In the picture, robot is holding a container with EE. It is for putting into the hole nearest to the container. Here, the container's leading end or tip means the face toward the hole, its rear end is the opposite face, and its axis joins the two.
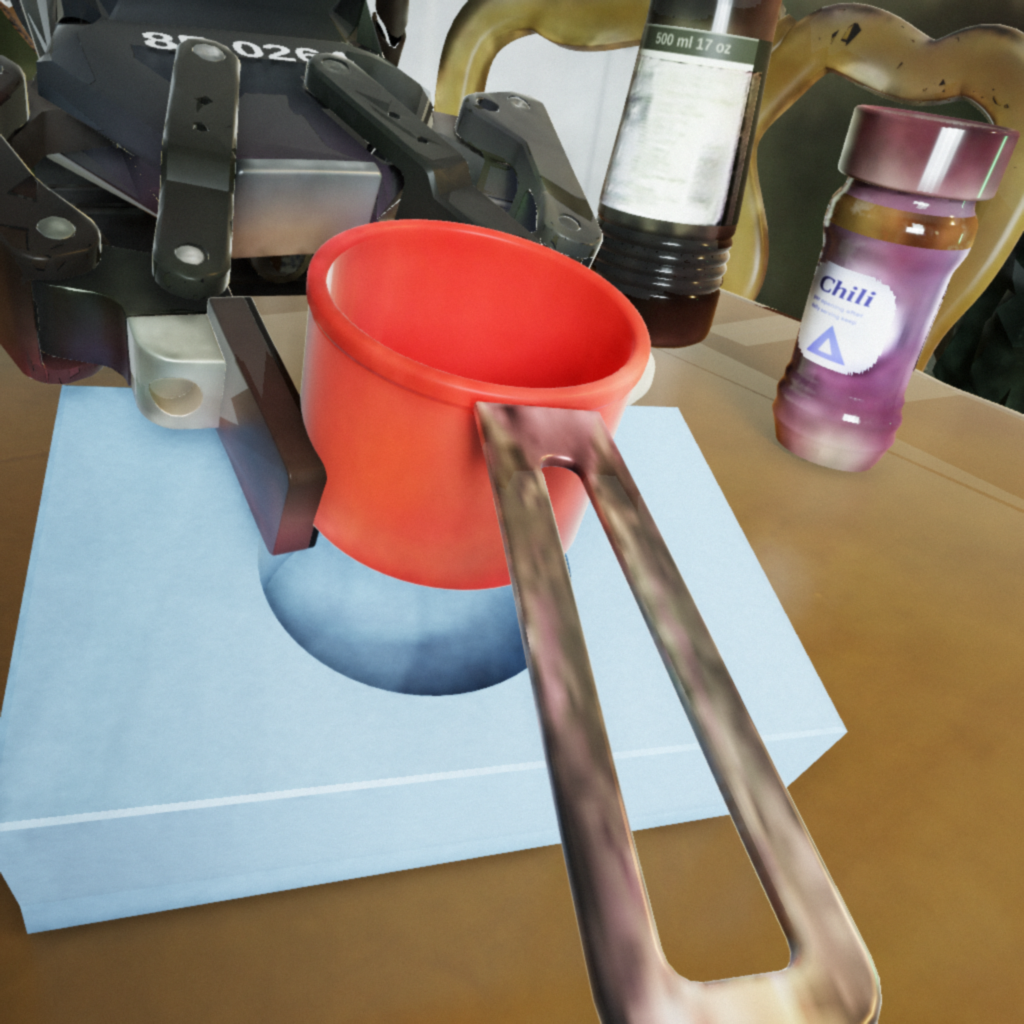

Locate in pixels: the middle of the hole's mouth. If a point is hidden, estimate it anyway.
(421, 556)

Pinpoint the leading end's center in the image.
(441, 486)

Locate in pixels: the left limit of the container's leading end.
(298, 451)

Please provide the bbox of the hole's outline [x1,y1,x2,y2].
[257, 447, 571, 695]

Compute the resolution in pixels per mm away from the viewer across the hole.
4.4

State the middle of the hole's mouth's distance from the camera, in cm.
14.4 cm

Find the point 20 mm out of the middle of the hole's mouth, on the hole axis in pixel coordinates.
(441, 476)

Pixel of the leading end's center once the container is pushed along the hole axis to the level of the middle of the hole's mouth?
(431, 524)

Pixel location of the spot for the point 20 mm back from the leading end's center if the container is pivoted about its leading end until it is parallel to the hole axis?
(463, 397)

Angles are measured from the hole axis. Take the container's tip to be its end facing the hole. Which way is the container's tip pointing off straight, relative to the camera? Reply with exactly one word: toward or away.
toward

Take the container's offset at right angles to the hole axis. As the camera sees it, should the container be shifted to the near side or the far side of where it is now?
the near side

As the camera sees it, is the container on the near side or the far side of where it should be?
the far side
